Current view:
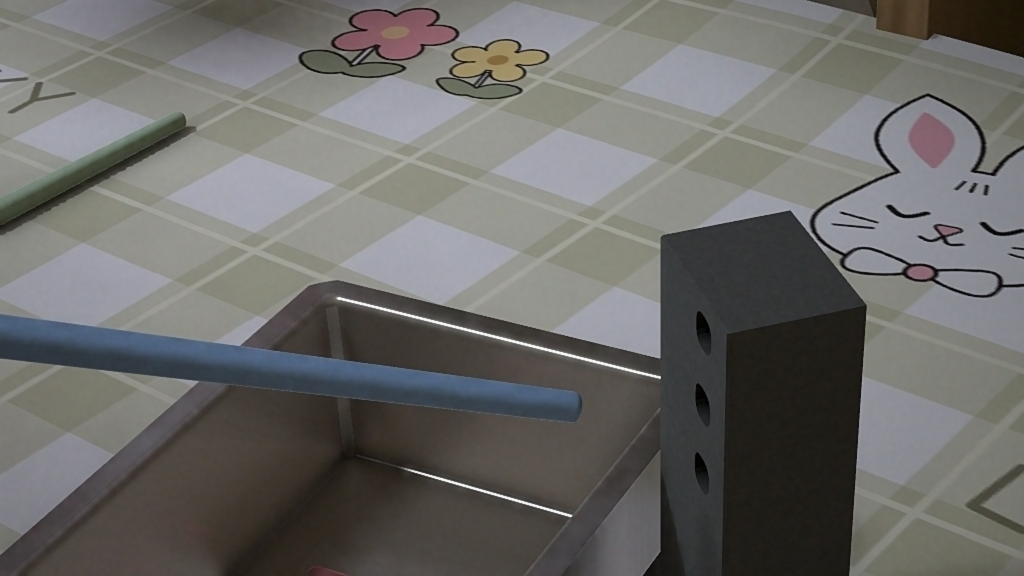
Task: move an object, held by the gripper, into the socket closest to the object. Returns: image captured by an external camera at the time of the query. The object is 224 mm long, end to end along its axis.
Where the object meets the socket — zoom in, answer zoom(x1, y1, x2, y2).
zoom(420, 246, 750, 576)
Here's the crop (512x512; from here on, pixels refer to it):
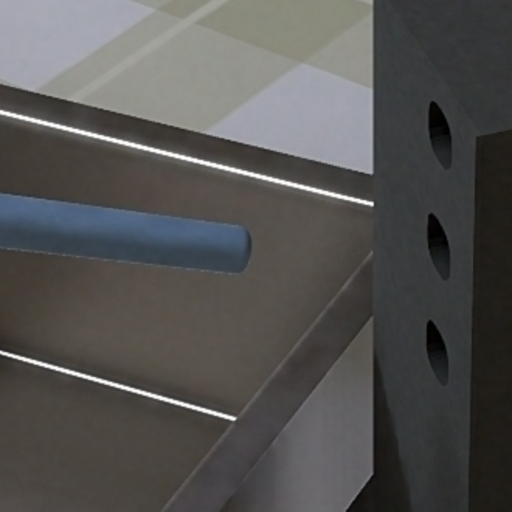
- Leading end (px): [249, 251]
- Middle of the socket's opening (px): [438, 247]
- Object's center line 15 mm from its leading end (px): [115, 235]
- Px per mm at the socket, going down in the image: 9.0
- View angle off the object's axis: 77°
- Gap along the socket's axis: 21.5 mm
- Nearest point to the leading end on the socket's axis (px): [255, 286]
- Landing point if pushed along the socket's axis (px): [432, 212]
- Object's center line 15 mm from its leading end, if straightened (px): [118, 279]
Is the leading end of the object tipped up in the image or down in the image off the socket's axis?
Down
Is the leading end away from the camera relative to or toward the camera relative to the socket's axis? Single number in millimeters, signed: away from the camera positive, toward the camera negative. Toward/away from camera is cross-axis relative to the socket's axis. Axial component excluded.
-0.6
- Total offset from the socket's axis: 3.9 mm
